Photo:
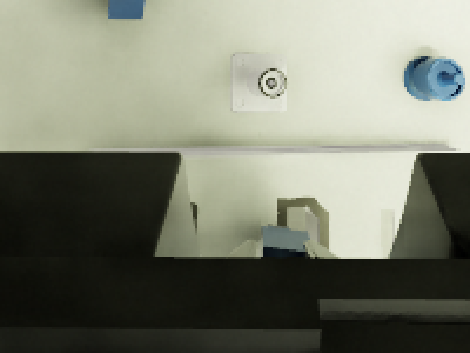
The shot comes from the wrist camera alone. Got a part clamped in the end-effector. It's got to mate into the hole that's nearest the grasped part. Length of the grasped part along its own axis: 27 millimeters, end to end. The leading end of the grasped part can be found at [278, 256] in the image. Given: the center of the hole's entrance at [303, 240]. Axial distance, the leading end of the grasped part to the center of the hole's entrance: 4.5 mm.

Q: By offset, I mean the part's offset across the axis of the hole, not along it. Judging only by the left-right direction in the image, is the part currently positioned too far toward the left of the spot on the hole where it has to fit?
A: Yes

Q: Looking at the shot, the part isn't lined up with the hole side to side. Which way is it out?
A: Left

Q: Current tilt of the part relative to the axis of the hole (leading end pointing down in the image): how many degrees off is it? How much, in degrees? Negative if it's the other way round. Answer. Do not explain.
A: -2

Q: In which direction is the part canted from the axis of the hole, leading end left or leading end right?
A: Right

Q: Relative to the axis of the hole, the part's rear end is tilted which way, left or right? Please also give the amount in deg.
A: 15° left

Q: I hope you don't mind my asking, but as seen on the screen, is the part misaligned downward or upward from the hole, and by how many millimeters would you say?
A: Downward, 3 mm

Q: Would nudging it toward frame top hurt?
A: No
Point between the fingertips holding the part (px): [277, 254]
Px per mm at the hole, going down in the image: 3.7
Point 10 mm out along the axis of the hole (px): [315, 250]
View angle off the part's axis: 18°
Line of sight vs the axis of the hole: 24°
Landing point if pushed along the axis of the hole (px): [273, 252]
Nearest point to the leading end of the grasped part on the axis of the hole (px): [308, 244]
